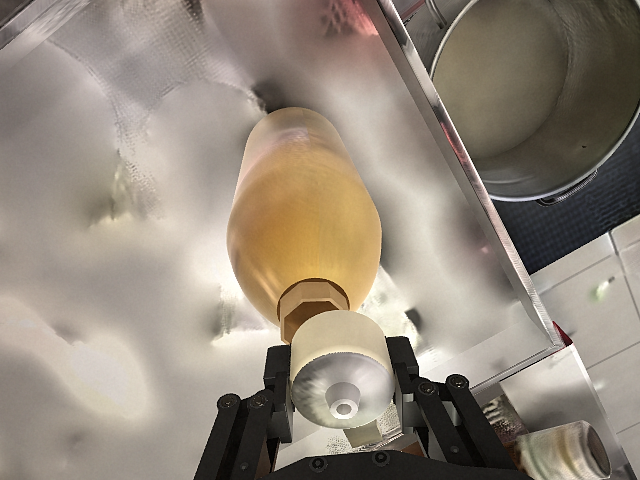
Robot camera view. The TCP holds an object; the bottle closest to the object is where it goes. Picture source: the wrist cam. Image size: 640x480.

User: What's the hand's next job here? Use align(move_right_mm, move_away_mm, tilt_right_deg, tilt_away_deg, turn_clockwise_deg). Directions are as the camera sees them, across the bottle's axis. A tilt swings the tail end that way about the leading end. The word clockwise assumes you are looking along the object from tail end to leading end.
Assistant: align(-7.9, 2.6, 5, 1, 0)

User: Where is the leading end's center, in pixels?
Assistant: (338, 348)

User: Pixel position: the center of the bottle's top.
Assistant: (315, 327)

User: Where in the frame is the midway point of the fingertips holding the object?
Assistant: (338, 353)

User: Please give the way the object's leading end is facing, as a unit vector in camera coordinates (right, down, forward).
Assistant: [-0.01, -0.43, 0.90]

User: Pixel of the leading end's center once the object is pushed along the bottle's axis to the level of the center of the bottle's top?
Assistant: (332, 319)
